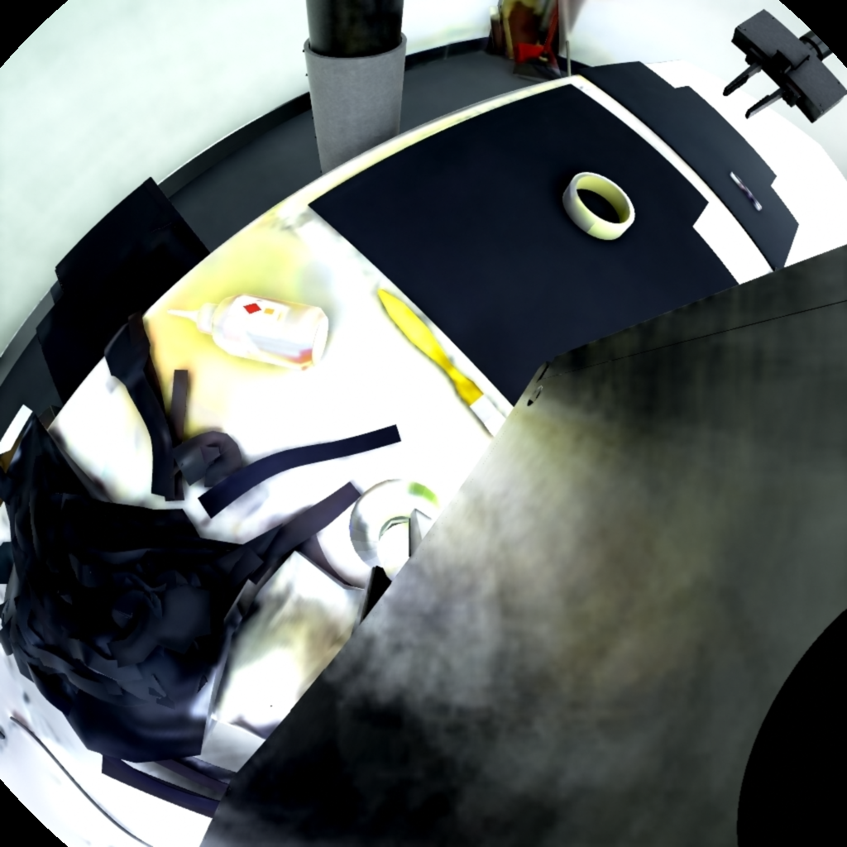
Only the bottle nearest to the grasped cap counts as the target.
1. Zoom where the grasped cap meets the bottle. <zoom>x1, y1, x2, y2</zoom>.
<zoom>350, 500, 450, 600</zoom>
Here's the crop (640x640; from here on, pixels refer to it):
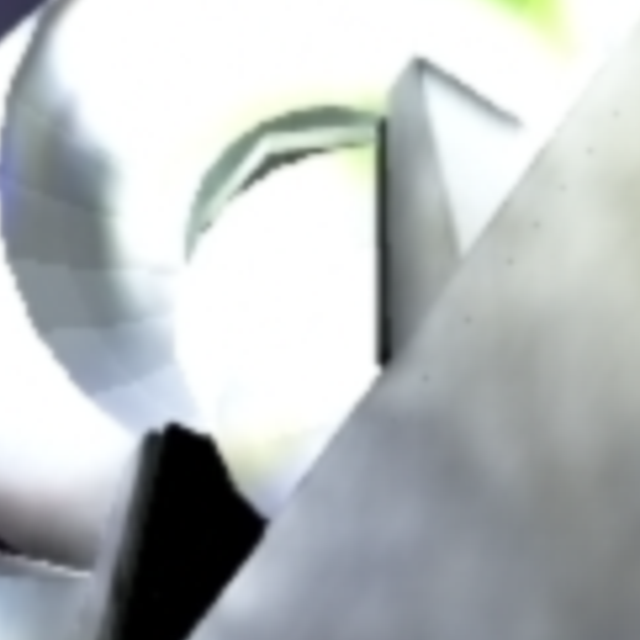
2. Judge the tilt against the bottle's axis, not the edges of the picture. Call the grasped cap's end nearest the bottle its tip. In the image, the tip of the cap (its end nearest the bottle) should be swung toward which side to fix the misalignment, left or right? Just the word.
right
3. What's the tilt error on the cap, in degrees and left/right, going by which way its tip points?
11.4° left
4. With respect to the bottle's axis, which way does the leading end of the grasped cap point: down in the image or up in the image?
up
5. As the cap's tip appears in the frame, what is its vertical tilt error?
Tip tilted up
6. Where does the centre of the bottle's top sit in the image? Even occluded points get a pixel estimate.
[336, 273]
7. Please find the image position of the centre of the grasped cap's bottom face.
[347, 291]
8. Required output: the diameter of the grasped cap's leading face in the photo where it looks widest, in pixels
348 px
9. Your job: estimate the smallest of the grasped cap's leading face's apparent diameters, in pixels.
286 px
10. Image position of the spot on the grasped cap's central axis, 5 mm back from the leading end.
[363, 323]
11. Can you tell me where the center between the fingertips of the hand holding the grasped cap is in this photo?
[391, 348]
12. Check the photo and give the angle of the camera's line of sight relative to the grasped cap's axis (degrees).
34.1 degrees
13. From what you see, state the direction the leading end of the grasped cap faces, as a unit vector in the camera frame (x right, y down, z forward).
[-0.29, -0.22, 0.93]
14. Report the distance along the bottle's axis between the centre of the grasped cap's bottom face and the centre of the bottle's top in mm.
Unclear when looking along the axis: about 0 to 20 mm. A side view would settle it.
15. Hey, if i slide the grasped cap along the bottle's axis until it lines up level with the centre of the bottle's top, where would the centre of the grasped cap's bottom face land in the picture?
[340, 269]
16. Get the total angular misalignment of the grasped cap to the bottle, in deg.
23.7 degrees
